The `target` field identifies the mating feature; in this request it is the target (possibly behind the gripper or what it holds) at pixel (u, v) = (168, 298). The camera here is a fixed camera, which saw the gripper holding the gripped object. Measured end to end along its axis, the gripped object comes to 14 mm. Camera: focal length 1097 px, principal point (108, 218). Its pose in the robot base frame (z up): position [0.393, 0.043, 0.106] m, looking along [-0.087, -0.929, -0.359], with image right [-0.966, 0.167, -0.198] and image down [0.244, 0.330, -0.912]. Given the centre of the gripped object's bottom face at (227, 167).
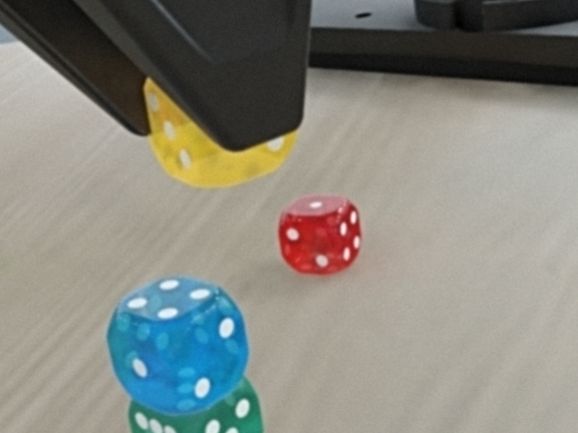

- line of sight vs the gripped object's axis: 70°
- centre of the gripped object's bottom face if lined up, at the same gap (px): (143, 173)
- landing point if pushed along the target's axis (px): (249, 296)

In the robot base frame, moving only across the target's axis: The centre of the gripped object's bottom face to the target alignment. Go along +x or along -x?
+x

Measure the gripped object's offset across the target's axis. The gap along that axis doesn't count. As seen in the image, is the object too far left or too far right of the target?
Too far right

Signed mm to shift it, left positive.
10 mm

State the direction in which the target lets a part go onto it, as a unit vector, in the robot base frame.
[0.00, 0.00, -1.00]

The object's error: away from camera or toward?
Toward the camera.

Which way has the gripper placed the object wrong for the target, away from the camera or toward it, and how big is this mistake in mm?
Toward the camera, 4 mm.

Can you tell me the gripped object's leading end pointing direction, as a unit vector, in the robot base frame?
[0.02, -0.01, -1.00]
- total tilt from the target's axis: 1°
